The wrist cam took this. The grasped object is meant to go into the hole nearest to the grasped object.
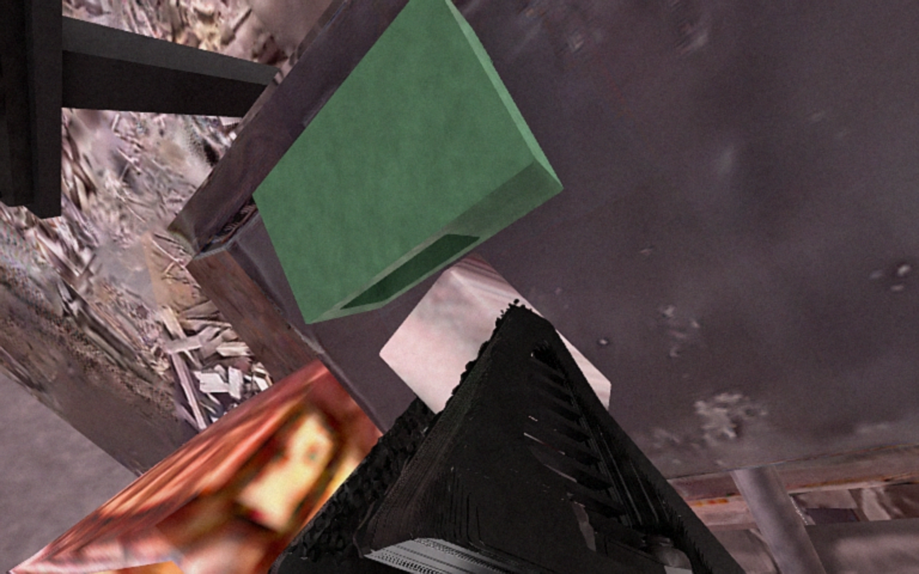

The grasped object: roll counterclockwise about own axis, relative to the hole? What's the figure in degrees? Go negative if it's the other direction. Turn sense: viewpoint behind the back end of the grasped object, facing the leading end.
11
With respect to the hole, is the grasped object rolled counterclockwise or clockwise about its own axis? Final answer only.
Counterclockwise
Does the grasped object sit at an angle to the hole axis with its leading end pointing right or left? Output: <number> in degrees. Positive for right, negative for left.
-19
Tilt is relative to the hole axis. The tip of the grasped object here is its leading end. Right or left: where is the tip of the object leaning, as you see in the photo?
left
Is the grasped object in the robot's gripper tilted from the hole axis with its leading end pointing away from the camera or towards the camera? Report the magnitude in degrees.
1° towards
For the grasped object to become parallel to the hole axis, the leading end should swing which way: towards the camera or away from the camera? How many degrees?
1° away
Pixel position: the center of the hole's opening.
(409, 273)
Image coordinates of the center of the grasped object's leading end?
(423, 304)
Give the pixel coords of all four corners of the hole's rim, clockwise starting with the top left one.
(337, 310), (446, 233), (481, 237), (384, 300)
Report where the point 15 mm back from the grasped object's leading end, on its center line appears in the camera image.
(451, 332)
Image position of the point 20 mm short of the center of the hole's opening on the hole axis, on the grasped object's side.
(431, 319)
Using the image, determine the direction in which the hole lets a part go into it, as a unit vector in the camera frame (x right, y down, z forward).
[-0.44, -0.89, 0.14]
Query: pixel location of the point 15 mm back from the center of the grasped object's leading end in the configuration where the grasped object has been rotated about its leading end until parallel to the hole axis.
(440, 339)
